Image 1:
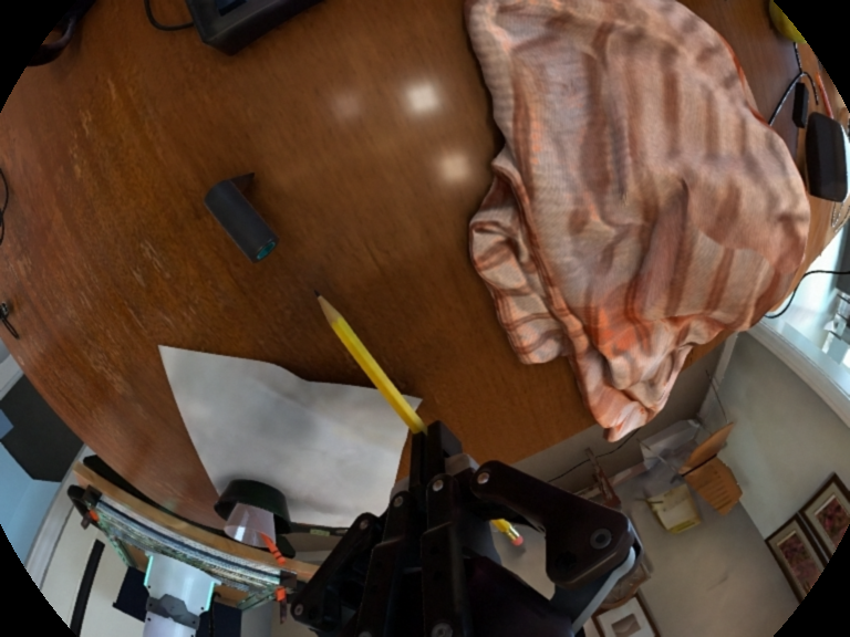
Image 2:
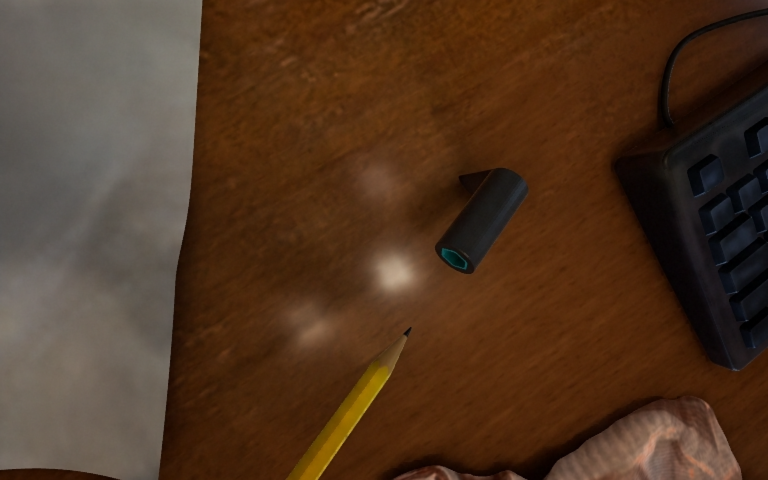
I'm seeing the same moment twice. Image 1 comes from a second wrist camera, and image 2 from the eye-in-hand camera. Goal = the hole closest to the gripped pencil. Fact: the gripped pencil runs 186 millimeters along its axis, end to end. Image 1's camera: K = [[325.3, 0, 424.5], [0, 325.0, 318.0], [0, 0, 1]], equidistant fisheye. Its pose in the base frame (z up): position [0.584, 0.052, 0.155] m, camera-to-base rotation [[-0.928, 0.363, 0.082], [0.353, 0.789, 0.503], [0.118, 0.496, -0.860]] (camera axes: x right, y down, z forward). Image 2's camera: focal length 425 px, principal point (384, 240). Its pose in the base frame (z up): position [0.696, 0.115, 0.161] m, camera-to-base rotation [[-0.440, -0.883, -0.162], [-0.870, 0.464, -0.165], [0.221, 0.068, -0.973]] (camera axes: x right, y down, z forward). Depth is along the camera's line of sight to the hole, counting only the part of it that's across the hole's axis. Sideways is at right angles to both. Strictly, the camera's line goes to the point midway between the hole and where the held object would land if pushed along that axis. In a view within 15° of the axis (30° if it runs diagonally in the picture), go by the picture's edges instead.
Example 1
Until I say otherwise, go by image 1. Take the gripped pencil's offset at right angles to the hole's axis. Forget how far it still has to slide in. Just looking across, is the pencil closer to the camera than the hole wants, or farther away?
farther away
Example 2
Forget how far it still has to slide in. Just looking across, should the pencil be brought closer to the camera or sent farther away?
closer
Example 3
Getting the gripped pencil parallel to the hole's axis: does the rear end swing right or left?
right
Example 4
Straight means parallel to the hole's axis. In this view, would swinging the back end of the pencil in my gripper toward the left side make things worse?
Yes
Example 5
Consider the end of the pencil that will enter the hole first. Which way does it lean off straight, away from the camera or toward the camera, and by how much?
Away from the camera, 6°
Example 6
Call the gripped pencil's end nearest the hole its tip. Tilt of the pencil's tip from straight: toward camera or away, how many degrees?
Away, 6°
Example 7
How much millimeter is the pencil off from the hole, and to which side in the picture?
4.8 mm to the right
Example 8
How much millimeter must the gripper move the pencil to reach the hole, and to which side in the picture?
4.8 mm to the left
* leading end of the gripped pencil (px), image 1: (314, 289)
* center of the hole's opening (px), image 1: (266, 250)
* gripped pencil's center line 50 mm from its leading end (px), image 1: (376, 375)
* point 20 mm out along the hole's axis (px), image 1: (293, 281)
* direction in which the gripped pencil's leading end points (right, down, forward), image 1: [-0.58, -0.81, -0.08]
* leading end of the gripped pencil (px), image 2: (411, 327)
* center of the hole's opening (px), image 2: (454, 258)
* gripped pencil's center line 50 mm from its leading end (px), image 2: (321, 452)
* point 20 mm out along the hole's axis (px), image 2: (423, 300)
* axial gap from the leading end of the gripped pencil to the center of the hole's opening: 29.3 mm
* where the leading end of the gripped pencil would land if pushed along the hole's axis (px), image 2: (455, 265)
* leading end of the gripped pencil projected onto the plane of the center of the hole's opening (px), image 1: (274, 244)
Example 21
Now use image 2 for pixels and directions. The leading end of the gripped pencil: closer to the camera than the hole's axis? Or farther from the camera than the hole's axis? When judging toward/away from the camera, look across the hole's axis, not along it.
farther
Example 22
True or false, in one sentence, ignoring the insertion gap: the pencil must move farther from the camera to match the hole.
False, it must not move farther from the camera.
